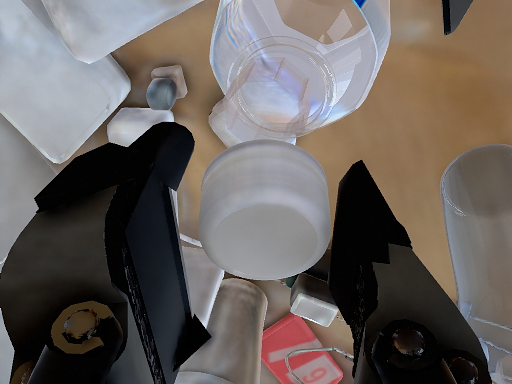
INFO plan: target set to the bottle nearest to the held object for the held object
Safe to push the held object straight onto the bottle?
Not yet. Tilt the held object's rear end 13° left and 3° closer to the camera, pivoting on its leading end. Shift the held object 6.6 mm left. Then guide it straight on.
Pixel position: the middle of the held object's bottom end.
[264, 187]
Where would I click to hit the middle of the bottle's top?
[263, 115]
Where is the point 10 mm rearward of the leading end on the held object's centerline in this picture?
[264, 217]
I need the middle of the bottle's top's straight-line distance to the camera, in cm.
15.7 cm
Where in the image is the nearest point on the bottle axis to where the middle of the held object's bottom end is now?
[239, 176]
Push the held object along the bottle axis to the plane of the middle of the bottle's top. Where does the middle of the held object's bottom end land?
[284, 125]
